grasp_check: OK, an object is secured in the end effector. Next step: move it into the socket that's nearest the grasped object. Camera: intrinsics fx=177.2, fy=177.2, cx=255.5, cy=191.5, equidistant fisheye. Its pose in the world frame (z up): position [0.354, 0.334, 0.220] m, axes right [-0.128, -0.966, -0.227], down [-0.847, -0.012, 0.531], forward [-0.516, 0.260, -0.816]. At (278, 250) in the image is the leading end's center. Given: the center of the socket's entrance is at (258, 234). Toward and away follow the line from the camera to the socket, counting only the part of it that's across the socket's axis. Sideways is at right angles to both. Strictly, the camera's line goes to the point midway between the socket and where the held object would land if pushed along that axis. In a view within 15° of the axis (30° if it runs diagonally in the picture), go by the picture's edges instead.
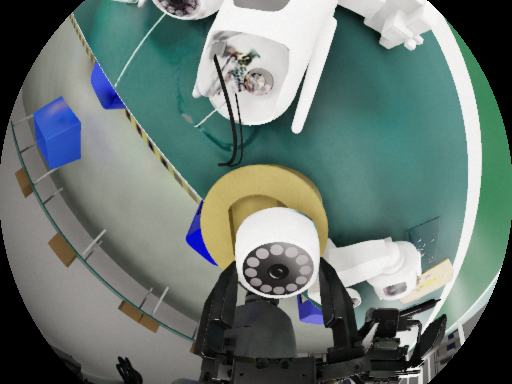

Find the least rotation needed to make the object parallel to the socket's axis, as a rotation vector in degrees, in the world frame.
[-8, 7, 4]
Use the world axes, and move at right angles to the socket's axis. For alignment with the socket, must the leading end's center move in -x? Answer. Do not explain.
no
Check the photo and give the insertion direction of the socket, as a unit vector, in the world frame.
[-0.41, 0.00, -0.91]
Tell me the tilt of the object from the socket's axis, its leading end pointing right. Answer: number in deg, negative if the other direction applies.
-11
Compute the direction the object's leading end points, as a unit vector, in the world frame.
[-0.30, 0.15, -0.94]
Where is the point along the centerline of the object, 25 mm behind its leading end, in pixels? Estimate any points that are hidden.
(278, 268)
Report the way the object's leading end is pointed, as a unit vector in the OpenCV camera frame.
[0.11, -0.25, 0.96]
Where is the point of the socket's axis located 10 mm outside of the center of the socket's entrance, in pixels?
(256, 237)
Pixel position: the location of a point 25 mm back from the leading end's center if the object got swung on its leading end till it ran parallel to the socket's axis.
(273, 265)
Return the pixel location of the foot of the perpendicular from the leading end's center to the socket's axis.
(251, 244)
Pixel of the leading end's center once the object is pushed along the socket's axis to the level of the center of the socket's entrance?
(281, 239)
